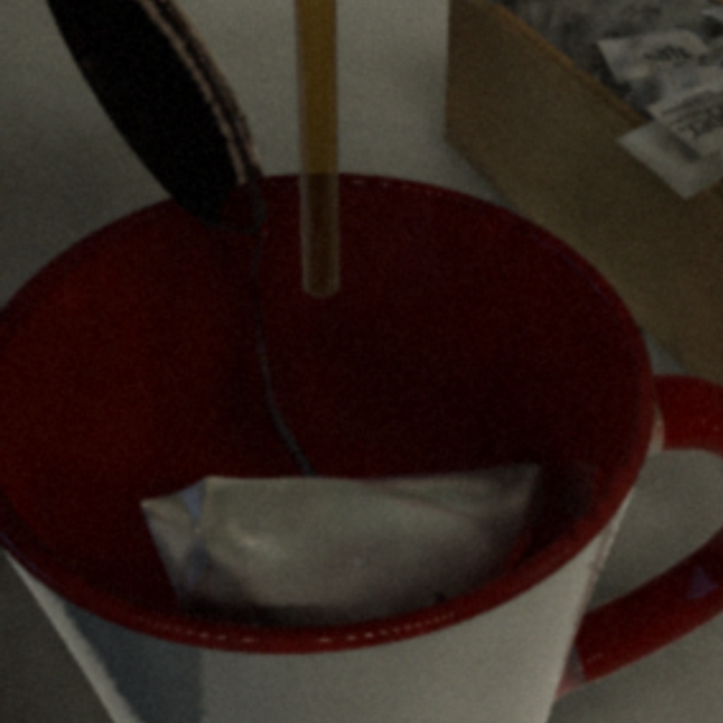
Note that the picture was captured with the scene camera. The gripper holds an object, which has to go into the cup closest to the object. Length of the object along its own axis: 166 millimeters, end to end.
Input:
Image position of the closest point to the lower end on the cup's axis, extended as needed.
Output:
(334, 320)

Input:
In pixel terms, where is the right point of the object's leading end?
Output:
(339, 289)

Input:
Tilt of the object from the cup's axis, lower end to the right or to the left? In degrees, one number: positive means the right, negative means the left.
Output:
-2

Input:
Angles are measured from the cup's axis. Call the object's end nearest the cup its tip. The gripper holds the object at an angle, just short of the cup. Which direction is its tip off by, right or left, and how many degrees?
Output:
Left, 2 degrees

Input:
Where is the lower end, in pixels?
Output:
(321, 290)

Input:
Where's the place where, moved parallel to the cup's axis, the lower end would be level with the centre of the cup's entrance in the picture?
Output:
(324, 327)

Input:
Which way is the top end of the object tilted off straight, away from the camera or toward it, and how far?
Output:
Away from the camera, 9 degrees

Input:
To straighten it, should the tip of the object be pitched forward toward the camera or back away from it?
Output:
The tip should be pitched back away from the camera.

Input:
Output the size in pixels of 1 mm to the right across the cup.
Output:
7.5

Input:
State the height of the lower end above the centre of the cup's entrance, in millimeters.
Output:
7.0

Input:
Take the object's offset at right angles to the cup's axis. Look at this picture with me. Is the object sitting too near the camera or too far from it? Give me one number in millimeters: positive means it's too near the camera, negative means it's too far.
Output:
-6.2 mm

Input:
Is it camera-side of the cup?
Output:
No.

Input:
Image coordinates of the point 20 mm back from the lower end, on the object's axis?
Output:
(318, 155)

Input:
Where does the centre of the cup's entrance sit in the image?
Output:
(336, 357)
